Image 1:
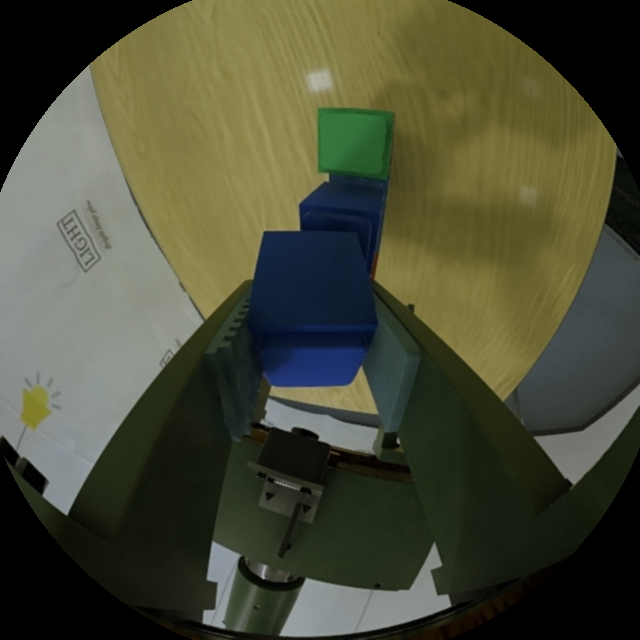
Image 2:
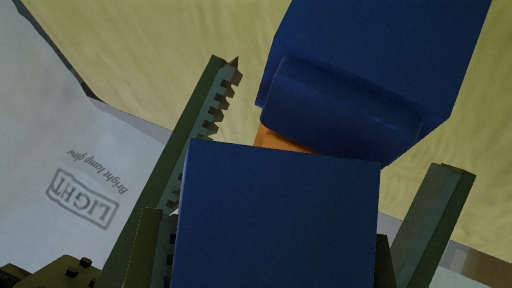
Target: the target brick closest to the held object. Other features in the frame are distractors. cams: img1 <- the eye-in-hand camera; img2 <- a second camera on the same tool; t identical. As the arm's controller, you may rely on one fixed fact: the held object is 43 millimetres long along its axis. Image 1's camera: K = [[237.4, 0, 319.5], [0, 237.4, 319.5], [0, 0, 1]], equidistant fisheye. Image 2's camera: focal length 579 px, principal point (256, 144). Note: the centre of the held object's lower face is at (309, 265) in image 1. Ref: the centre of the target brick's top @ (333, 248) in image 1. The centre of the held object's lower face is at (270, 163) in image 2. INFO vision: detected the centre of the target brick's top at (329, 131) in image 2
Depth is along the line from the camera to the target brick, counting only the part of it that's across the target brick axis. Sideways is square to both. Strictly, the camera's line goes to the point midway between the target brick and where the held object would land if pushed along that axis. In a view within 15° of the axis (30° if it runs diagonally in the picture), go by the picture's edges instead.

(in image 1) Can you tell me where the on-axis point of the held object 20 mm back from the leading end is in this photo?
(310, 305)

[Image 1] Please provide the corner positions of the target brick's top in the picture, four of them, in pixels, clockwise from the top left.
(300, 214), (371, 223), (363, 281), (303, 270)

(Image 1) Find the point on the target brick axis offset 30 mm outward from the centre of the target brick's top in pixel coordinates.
(310, 296)

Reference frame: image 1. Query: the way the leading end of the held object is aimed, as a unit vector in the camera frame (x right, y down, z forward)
[-0.05, -0.82, 0.58]

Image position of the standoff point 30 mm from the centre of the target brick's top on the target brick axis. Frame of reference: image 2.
(264, 279)

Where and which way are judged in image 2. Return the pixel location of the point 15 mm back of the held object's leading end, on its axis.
(262, 243)

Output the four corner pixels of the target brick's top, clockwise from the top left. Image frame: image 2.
(273, 72), (422, 140), (373, 178), (256, 124)

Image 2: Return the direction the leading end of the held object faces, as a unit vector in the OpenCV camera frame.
[0.10, -0.98, 0.18]

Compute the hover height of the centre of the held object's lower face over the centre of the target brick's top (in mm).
9.5 mm

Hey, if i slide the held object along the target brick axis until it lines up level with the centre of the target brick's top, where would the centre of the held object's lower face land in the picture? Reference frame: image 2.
(290, 120)

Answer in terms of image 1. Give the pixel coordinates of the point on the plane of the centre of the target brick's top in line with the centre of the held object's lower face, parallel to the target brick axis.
(316, 252)

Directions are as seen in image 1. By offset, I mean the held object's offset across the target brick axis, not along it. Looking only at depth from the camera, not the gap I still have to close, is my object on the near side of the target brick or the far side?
It's on the far side.

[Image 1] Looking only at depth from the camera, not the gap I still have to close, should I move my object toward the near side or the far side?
Toward the near side.

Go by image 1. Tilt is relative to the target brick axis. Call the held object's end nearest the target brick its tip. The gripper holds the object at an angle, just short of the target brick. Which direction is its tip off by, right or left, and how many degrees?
Left, 20 degrees

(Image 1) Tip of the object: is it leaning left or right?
Left.

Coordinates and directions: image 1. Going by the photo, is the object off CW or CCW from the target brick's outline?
It's off 4° CW.

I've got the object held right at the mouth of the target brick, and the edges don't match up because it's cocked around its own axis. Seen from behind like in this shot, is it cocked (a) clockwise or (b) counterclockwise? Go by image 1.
a
